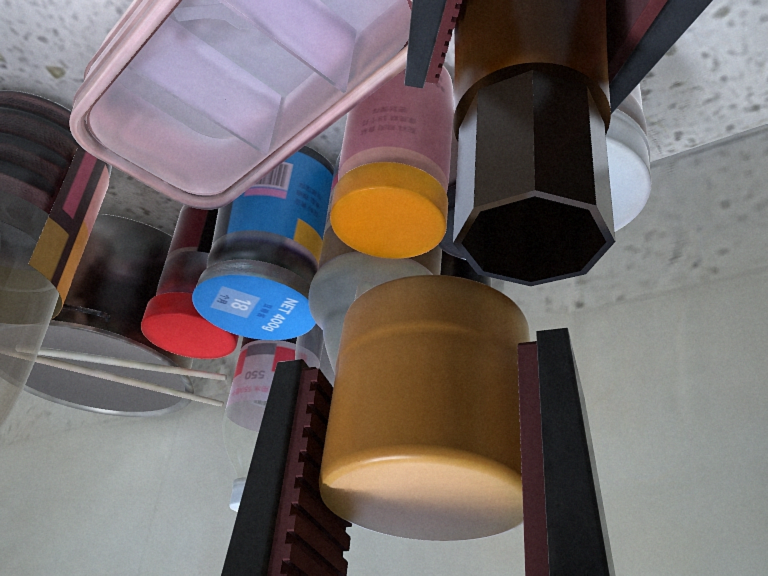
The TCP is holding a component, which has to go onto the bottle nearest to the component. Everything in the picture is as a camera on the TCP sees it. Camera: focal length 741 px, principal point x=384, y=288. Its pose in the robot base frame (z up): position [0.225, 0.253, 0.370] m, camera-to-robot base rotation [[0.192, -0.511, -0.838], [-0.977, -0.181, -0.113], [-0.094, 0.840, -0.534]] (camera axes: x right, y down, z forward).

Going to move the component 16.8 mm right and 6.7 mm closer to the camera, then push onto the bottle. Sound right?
Not yet. Swing the component's rear end 5° farther from the camera, pivoting on its leading end. Then make that move, and slide it straight on.
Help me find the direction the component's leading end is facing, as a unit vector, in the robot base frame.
[-0.10, -0.01, -1.00]
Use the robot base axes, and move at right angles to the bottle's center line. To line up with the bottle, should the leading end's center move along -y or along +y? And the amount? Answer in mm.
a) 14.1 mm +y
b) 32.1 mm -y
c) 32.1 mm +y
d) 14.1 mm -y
d
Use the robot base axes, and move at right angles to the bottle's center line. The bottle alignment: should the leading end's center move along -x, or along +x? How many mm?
+x, 11.3 mm
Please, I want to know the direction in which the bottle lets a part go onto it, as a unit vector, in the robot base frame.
[0.00, 0.00, -1.00]
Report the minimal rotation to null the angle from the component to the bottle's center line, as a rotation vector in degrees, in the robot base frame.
[0, -6, 0]
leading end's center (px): x=435, y=331
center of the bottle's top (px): x=532, y=243
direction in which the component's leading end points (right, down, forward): [0.08, -0.79, 0.61]
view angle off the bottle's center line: 54°
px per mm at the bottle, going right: 5.7
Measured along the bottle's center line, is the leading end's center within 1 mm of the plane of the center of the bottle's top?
no
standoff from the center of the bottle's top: 14.9 mm
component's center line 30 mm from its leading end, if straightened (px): x=424, y=497
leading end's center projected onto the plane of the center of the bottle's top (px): x=439, y=262
